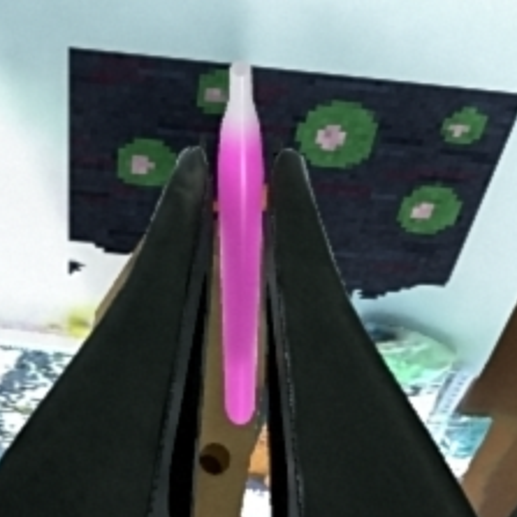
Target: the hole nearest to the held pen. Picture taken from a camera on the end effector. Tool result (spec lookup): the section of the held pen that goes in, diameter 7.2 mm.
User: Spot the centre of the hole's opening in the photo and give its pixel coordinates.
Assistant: (214, 458)

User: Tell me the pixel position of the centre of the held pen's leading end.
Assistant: (240, 412)

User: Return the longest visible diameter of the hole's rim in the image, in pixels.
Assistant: 32 px

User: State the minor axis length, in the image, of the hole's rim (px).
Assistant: 31 px

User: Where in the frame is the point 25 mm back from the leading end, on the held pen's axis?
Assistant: (240, 370)

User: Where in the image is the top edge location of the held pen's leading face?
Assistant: (240, 401)

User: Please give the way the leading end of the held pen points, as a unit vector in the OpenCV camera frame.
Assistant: [-0.01, 0.55, 0.83]

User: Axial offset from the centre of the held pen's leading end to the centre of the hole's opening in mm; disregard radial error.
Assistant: Can't tell exactly from nearly end-on: probably 17 to 42 mm. A side view would help.

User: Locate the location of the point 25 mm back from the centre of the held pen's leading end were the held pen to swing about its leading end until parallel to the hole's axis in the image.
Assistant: (259, 385)

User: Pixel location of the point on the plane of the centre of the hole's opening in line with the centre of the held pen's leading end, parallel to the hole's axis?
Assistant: (225, 434)

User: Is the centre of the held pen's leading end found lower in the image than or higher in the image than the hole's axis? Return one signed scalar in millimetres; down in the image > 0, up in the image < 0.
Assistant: -6.8

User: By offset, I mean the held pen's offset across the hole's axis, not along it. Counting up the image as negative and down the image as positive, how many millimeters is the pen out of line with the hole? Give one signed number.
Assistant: -6.8 mm

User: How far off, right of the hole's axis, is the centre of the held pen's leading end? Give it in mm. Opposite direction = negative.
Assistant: +2.8

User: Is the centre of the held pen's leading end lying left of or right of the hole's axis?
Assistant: right

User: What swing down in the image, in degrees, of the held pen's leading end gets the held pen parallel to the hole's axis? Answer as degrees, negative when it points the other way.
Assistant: -8

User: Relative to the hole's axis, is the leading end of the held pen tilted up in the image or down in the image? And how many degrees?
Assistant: down, 8°

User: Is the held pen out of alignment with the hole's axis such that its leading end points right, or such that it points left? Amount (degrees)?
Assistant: right, 10°

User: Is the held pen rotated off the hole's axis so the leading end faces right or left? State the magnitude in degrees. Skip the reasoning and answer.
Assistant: right, 10°

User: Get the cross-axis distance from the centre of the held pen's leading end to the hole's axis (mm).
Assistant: 7.3 mm
